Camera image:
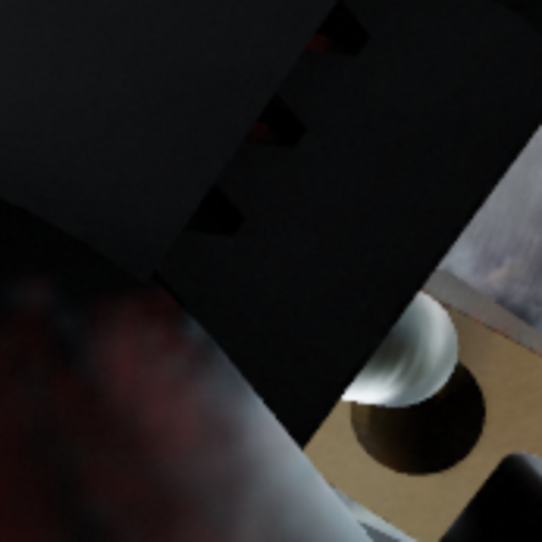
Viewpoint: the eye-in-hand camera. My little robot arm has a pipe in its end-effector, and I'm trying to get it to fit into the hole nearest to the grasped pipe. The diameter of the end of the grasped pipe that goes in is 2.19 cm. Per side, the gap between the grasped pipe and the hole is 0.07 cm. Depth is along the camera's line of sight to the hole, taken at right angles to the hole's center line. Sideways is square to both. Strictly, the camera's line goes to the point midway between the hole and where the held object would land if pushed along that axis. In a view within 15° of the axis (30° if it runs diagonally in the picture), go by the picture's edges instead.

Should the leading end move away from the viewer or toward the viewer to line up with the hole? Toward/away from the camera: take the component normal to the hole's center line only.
toward
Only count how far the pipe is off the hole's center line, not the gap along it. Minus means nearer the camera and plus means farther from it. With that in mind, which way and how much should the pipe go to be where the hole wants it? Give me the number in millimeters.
-7 mm
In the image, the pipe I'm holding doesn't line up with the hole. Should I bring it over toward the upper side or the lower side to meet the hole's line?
lower
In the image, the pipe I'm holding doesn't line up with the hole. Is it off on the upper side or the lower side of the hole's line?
upper
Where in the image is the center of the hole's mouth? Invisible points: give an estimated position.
(415, 410)
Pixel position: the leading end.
(393, 345)
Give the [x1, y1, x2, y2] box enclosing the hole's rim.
[350, 347, 484, 475]
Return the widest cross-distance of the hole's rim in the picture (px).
136
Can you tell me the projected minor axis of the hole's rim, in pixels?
128
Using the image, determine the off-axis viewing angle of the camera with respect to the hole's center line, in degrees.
20
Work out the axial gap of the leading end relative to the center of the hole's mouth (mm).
4
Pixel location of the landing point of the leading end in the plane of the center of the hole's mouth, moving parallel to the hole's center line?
(401, 349)
